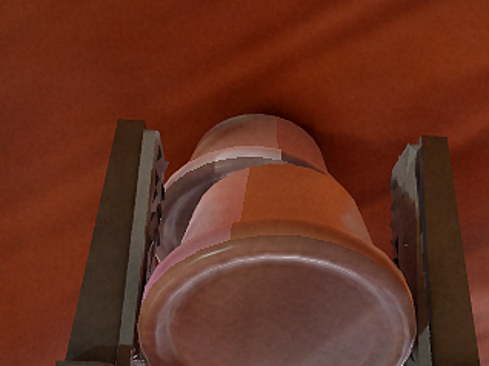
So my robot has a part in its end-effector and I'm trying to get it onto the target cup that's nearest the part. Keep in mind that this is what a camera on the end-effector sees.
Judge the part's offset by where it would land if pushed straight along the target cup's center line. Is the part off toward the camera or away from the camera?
toward the camera
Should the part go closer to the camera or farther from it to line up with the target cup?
Farther
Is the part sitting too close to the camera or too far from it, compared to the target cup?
Too close
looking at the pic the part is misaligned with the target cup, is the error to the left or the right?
to the right
